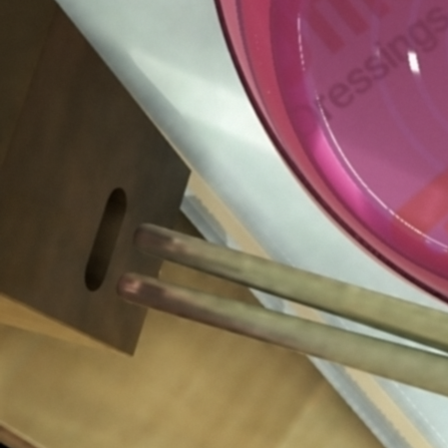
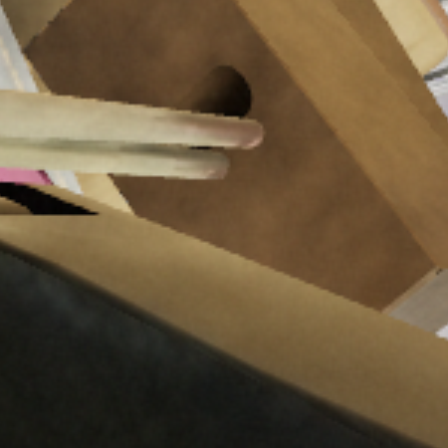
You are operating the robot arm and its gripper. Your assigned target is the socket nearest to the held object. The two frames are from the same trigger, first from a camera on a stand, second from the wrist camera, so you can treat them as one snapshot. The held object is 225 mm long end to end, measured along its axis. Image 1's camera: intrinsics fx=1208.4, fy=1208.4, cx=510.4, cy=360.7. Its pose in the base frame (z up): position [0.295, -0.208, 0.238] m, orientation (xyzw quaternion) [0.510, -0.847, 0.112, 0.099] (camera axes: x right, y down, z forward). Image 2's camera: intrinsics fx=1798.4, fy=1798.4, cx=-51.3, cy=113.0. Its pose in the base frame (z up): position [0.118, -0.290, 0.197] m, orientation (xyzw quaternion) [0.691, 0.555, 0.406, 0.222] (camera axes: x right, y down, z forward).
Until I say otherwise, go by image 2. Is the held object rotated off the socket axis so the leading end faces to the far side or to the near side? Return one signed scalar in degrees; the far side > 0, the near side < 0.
-1
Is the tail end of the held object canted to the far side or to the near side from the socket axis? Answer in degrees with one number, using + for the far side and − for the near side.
+1
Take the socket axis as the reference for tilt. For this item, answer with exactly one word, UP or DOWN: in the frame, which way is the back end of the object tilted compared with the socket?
UP
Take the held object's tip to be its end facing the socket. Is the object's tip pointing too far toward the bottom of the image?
Yes
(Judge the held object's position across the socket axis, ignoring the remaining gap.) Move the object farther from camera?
Yes
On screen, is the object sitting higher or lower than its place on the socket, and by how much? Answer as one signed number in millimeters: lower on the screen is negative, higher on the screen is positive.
-5 mm
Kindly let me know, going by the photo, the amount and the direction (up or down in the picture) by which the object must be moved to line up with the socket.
Up, 5 mm
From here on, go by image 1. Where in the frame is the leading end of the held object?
(127, 259)
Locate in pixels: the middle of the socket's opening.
(106, 239)
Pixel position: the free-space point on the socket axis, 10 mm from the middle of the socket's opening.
(175, 258)
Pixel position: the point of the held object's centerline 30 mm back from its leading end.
(347, 324)
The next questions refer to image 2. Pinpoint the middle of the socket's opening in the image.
(207, 112)
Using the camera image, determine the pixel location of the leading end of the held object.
(237, 150)
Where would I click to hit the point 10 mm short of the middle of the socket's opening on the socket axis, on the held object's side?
(171, 111)
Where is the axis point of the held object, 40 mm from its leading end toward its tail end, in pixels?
(68, 134)
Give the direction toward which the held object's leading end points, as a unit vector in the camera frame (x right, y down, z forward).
[0.63, 0.06, 0.77]
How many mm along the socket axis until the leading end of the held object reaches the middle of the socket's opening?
7 mm
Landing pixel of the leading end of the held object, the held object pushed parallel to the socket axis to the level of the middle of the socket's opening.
(261, 149)
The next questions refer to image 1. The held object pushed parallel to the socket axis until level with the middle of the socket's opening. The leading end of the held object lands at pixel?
(77, 245)
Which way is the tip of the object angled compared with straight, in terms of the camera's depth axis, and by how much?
Toward the camera, 3°
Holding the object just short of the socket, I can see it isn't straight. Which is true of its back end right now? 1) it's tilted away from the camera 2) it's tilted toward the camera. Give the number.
1
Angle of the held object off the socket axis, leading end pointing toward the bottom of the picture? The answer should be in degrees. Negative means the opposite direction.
-1
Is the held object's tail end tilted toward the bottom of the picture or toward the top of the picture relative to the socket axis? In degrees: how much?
Down, 1 deg
